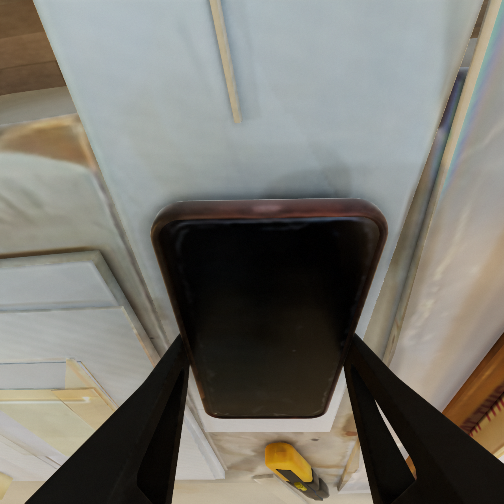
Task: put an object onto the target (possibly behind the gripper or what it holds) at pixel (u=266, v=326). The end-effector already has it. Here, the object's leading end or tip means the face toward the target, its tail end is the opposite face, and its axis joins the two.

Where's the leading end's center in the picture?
(266, 336)
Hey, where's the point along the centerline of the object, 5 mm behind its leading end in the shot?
(266, 346)
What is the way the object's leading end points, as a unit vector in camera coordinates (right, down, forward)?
[0.01, -0.64, 0.77]
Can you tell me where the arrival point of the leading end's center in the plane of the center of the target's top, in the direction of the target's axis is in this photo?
(265, 319)
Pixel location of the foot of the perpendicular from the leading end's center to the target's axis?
(266, 343)
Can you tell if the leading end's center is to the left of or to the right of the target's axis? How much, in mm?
0.0 mm
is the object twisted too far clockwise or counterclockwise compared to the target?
clockwise
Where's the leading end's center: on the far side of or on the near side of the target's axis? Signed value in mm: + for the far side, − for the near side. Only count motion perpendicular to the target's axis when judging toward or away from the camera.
-5.8
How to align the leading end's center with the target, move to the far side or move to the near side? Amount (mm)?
Far side, 5.8 mm
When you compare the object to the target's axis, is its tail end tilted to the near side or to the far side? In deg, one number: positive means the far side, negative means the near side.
+1
